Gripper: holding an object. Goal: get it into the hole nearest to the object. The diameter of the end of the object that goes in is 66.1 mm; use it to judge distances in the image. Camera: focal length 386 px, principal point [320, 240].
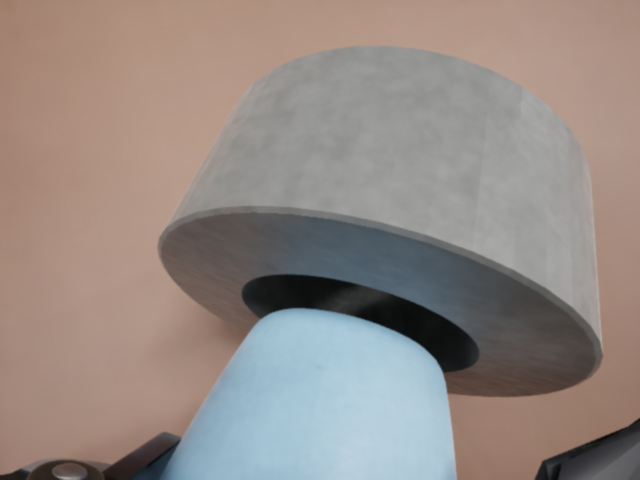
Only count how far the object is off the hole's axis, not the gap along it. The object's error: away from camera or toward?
Away from the camera.

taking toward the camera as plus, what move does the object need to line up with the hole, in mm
+4.4 mm

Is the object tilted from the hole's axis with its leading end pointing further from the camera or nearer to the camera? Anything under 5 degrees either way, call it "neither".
neither
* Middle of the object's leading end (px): [349, 340]
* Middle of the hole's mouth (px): [352, 331]
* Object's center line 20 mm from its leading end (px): [331, 411]
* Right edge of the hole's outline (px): [472, 365]
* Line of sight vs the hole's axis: 73.2 degrees
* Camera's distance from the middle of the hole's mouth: 11.4 cm
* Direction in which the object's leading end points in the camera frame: [0.28, -0.83, 0.48]
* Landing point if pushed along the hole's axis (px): [350, 335]
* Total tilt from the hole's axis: 0.8 degrees
